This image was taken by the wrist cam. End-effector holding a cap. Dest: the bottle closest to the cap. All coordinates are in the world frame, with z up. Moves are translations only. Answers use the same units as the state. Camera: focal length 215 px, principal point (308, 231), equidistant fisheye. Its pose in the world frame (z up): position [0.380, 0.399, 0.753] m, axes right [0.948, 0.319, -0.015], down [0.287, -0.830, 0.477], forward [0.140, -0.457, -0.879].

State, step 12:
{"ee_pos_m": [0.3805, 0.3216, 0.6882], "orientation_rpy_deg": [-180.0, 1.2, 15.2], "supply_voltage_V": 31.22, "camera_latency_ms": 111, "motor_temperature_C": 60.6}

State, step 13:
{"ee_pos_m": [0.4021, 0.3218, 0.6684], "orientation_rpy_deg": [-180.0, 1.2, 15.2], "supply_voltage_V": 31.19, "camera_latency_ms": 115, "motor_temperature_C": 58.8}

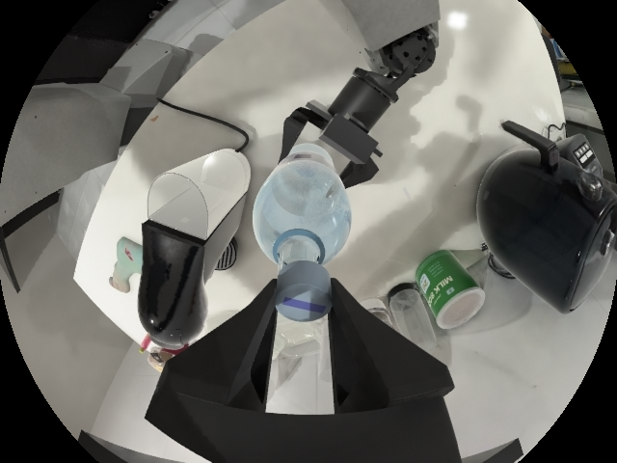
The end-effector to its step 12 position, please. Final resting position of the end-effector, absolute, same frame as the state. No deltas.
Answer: [0.3805, 0.3216, 0.6882]
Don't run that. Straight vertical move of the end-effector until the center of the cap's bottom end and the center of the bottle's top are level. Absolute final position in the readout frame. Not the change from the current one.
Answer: [0.4021, 0.3218, 0.6630]
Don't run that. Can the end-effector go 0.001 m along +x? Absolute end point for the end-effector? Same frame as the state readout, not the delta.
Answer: [0.4031, 0.3218, 0.6684]
